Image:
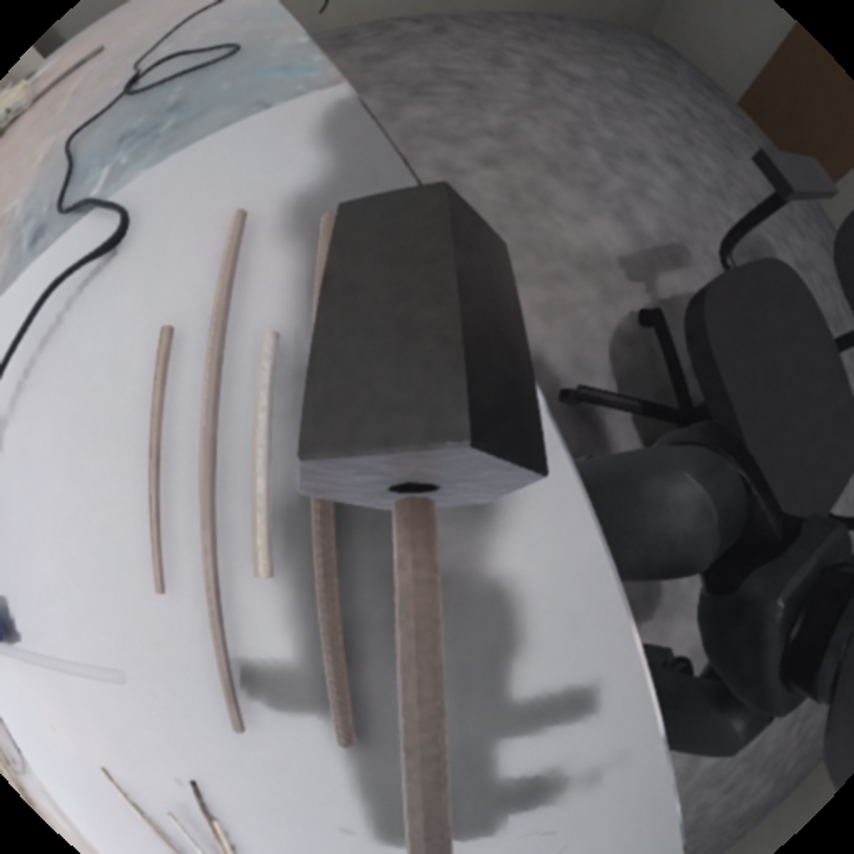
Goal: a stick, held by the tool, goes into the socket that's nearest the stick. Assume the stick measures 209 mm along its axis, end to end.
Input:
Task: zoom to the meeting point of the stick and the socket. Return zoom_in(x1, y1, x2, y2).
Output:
zoom_in(320, 440, 520, 640)
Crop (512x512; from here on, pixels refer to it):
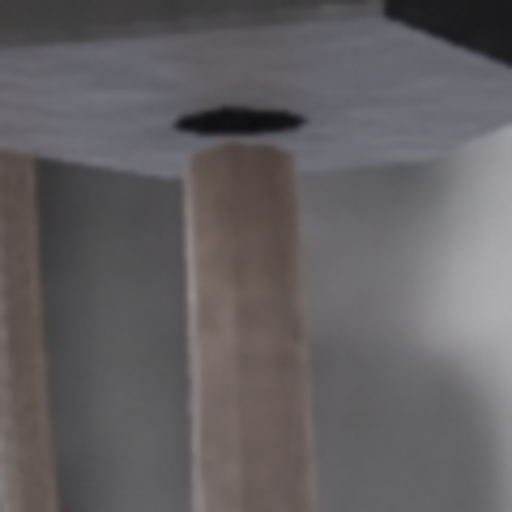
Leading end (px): x=238, y=159
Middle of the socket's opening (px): x=241, y=123
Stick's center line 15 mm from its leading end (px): x=246, y=393
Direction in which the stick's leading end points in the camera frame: [-0.04, -0.87, 0.49]
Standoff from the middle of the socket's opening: 0.0022 m
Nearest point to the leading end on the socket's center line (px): x=241, y=157
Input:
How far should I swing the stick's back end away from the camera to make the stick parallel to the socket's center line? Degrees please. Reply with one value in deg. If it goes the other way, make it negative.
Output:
7
